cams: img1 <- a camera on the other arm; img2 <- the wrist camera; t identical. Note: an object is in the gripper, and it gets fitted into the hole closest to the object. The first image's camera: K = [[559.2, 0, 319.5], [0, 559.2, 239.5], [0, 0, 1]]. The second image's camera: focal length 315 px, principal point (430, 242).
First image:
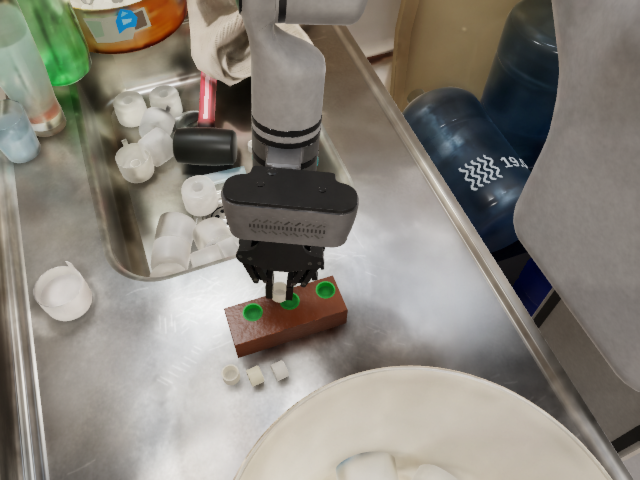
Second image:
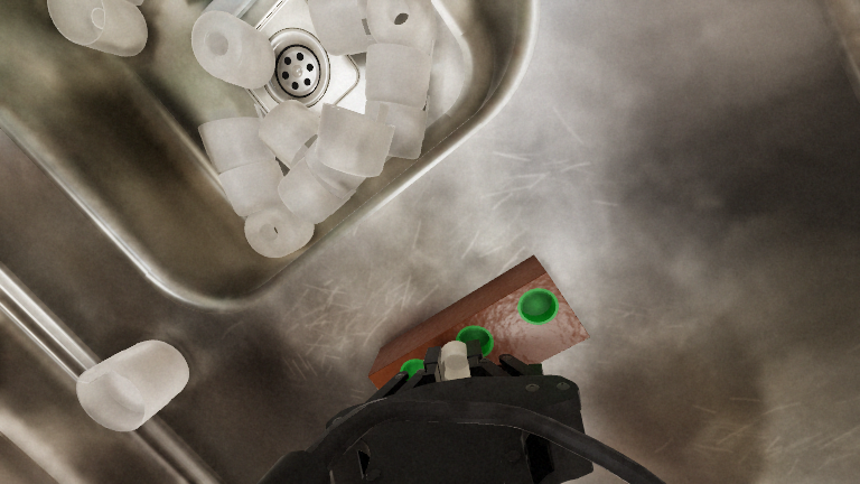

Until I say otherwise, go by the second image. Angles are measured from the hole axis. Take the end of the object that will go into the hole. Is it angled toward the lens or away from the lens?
Away from the lens
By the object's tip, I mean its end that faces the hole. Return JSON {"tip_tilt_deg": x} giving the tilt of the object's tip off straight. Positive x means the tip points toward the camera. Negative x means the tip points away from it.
{"tip_tilt_deg": -7.4}
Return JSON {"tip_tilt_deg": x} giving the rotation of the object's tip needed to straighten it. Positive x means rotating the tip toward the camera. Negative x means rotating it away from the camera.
{"tip_tilt_deg": 7.4}
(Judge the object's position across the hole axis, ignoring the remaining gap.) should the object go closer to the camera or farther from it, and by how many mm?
closer to the camera, 2.4 mm
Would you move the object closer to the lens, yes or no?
Yes
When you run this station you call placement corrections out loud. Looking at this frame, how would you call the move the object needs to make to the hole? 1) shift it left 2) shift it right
2
